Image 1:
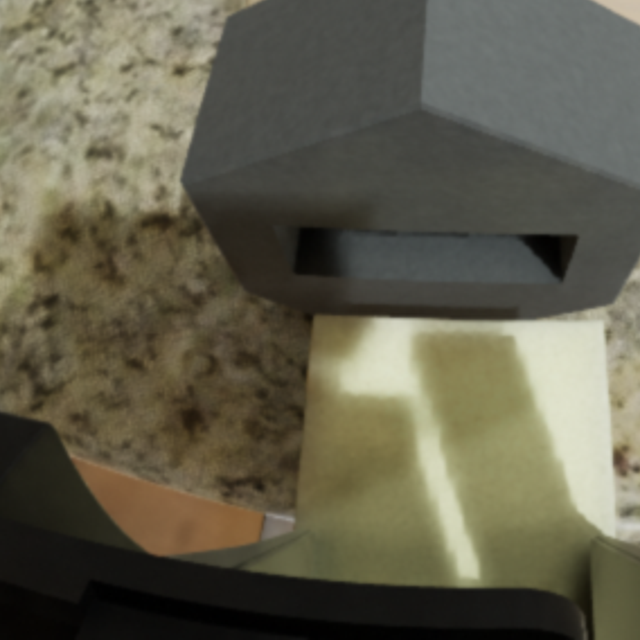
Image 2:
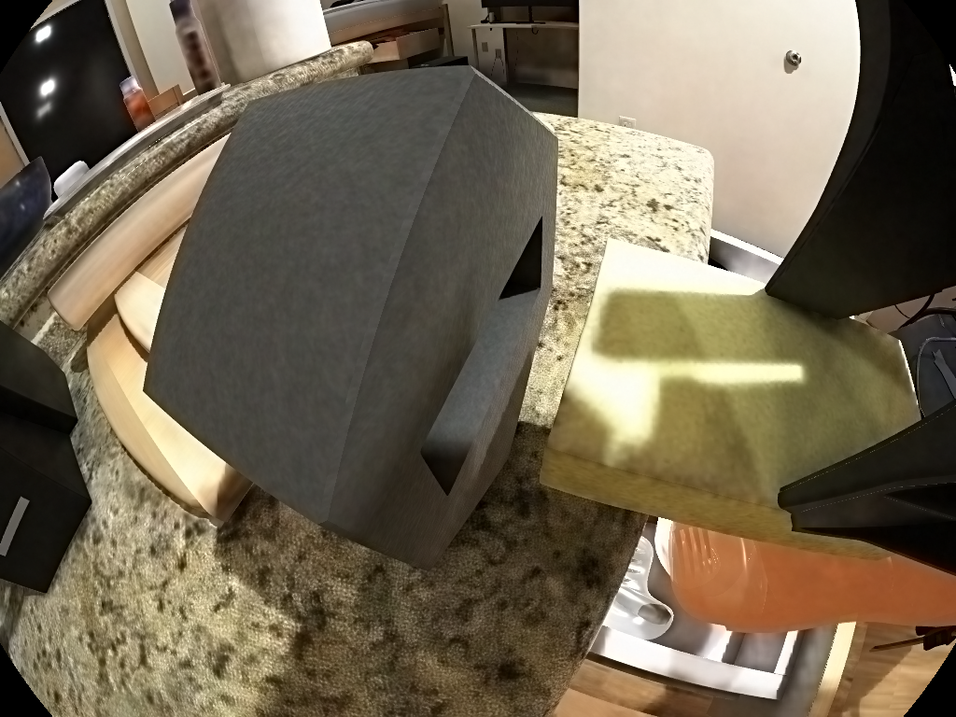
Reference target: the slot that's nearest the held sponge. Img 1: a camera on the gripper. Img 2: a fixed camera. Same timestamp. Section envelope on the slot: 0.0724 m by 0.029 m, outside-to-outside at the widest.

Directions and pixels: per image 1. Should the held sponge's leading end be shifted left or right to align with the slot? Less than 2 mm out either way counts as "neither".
left

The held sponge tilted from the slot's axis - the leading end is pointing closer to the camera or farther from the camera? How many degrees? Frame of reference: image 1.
0°

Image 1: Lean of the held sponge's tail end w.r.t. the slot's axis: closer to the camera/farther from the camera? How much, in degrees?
0°

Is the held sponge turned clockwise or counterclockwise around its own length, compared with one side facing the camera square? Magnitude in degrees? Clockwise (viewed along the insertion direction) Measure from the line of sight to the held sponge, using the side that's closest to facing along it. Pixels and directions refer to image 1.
clockwise, 1°

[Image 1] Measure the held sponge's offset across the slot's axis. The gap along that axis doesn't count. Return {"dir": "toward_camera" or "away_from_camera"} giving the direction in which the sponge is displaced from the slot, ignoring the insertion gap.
{"dir": "away_from_camera"}

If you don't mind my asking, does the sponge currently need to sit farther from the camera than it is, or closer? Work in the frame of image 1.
closer

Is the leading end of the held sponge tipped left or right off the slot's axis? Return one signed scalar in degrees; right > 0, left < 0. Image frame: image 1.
0

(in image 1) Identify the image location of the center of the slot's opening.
[425, 258]

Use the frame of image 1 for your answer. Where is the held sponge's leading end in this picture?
[458, 334]

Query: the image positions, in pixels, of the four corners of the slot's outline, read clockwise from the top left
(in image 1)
[271, 224], [580, 234], [561, 283], [293, 274]

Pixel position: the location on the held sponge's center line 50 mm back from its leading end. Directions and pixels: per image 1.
[452, 539]

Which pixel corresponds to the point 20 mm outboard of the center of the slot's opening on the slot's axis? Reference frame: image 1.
[422, 333]

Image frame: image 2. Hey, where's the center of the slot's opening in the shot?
[500, 343]

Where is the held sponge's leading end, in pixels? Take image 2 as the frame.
[579, 348]

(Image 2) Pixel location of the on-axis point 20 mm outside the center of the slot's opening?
[580, 365]

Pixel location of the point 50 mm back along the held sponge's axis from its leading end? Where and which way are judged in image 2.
[754, 398]

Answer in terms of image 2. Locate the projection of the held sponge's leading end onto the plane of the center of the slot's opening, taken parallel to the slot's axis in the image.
[512, 330]

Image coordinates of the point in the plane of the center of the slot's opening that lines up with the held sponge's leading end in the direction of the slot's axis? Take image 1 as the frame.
[459, 267]

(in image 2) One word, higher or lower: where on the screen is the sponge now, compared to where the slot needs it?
higher

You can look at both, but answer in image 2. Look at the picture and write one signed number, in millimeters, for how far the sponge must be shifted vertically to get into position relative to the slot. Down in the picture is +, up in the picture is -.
+4 mm

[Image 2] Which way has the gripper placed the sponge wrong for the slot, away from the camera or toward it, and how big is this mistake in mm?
Away from the camera, 9 mm.
